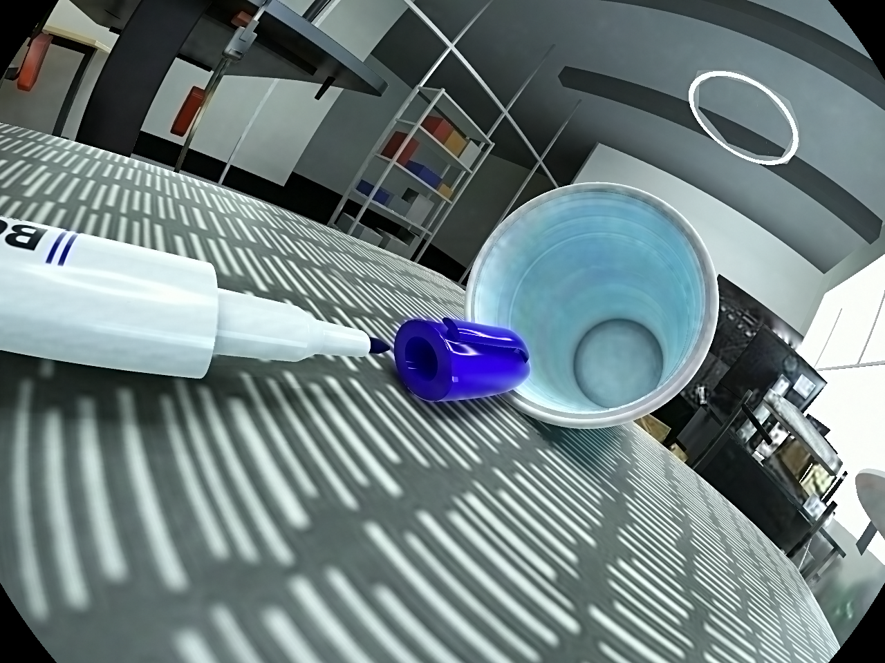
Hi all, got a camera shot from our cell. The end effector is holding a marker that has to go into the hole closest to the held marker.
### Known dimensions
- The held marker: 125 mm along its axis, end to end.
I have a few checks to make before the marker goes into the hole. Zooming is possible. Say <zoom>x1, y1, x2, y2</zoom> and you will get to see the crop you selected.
<zoom>240, 200, 500, 460</zoom>
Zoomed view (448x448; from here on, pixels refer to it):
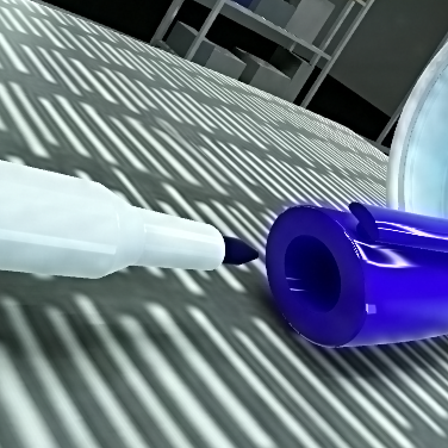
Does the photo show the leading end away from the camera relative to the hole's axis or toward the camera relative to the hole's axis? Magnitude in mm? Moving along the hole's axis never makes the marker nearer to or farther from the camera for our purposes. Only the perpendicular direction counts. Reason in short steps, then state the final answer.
Leading end at (258, 254), hole at (312, 273)
Gap along the axis ≈ 13.2 mm
Pushed straight in, it lands at (329, 262)
Its miss has a component of 16.3 px toward the camera
Scale that way ≈ 5.5 px/mm
Offset = 16.3 / 5.5 = 3.0 mm
=> Toward, 3.0 mm
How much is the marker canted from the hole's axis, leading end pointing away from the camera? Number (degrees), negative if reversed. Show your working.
If it were straight, the marker would be seen about 47° from end-on
It's seen about 45° from end-on
Its tail end leans 47 - 45 = 2° toward the camera, so its leading end points away from the camera
=> 2
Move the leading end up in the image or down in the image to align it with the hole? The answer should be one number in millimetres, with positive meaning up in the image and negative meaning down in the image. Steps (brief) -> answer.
Leading end at (258, 254), hole at (312, 273)
Gap along the axis ≈ 13.2 mm
Pushed straight in, it lands at (329, 262)
Its miss has a component of 13.2 px up in the image
Scale that way ≈ 7.32 px/mm
Offset = 13.2 / 7.32 = 1.8 mm
=> -1.8
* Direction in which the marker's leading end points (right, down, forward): [0.59, 0.14, 0.79]
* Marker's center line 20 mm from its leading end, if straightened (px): (110, 237)
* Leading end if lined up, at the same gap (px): (240, 267)
